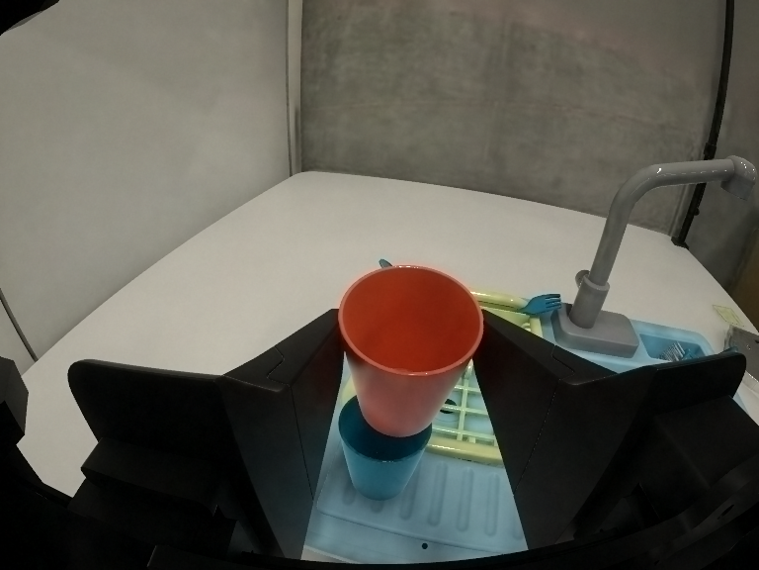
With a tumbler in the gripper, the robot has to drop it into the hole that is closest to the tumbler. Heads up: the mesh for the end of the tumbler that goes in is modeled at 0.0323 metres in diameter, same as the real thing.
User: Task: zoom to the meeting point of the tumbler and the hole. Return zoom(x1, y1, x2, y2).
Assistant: zoom(170, 160, 520, 510)
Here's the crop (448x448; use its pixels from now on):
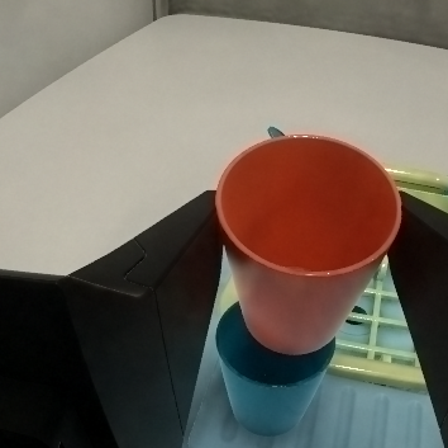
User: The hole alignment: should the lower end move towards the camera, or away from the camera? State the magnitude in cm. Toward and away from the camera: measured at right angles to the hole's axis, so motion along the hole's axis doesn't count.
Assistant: away, 0.19 cm
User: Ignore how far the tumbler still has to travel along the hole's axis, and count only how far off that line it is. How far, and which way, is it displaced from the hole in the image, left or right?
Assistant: 4.5 mm right
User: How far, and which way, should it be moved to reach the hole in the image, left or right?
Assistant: 4.5 mm left
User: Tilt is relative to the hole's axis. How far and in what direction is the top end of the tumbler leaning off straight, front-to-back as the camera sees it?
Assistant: 11° toward the camera
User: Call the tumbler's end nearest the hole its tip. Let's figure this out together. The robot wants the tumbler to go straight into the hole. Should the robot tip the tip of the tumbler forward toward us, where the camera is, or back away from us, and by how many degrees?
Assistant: Forward toward us, 11 degrees.
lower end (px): (293, 310)
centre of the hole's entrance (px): (276, 336)
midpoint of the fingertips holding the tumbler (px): (301, 211)
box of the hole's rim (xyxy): [219, 293, 332, 384]
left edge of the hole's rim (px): (219, 328)
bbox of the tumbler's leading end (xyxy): [242, 268, 342, 356]
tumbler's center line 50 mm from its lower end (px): (308, 204)
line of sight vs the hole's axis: 35°
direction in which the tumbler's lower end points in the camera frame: [-0.03, 0.72, 0.69]
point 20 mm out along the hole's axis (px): (279, 298)
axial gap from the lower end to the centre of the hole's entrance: 1.76 cm
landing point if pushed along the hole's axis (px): (288, 341)
